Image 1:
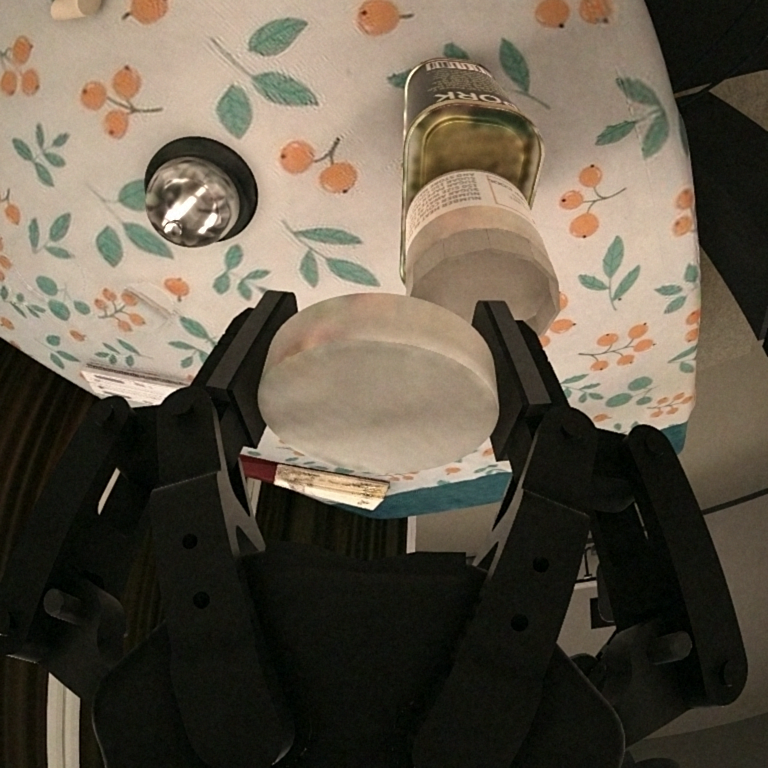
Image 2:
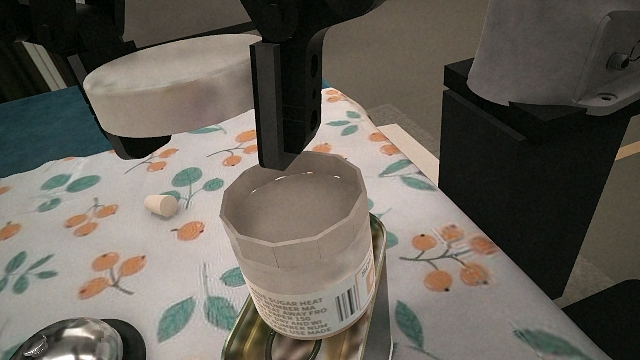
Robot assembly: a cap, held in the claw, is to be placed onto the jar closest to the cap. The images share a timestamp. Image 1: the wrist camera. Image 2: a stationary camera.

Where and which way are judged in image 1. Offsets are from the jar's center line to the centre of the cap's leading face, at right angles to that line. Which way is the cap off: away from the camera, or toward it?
toward
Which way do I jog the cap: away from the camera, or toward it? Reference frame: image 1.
away
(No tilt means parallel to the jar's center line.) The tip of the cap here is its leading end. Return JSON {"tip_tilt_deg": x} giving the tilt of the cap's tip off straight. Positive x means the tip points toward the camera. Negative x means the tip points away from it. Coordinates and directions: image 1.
{"tip_tilt_deg": -3.8}
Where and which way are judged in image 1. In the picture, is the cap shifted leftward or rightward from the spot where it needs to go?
It's shifted leftward.
